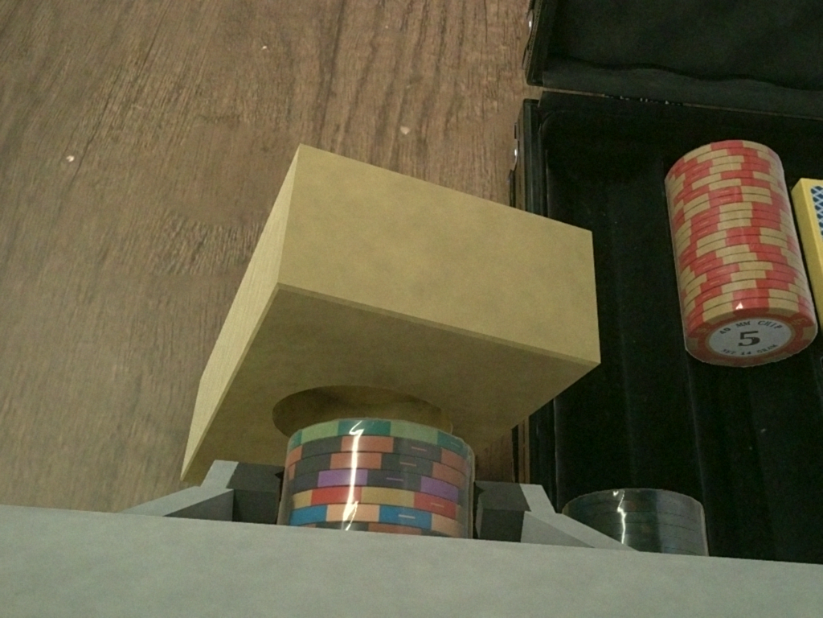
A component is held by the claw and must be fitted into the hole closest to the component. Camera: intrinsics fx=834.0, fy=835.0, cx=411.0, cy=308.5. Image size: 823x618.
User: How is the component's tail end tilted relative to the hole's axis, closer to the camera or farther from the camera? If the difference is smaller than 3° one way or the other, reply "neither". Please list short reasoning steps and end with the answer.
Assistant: If it were straight, the component would be seen about 69° from end-on
It's seen about 71° from end-on
Its tail end leans 71 - 69 = 2° farther from the camera, so its leading end points closer to the camera
So: neither
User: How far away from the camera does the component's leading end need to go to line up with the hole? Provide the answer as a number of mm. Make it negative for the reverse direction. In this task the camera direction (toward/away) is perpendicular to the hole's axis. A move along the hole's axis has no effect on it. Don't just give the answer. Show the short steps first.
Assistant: Leading end at (381, 449), hole at (362, 425)
Gap along the axis ≈ 8.7 mm
Pushed straight in, it lands at (384, 413)
Its miss has a component of 13.8 px closer to the camera
Scale that way ≈ 1.73 px/mm
Offset = 13.8 / 1.73 = 8.0 mm
So: 8.0
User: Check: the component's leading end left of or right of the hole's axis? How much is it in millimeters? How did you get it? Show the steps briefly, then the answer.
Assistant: Leading end at (381, 449), hole at (362, 425)
Gap along the axis ≈ 8.7 mm
Pushed straight in, it lands at (384, 413)
Its miss has a component of 20.4 px right
Scale that way ≈ 4.36 px/mm
Offset = 20.4 / 4.36 = 4.7 mm
So: Right, 4.7 mm
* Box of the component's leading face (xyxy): [288, 414, 473, 478]
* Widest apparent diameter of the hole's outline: 181 px
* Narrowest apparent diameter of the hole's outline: 71 px
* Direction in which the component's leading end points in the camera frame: [0.06, -0.88, 0.48]
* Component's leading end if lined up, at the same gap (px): (359, 460)
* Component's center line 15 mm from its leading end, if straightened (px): (376, 516)
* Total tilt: 2°
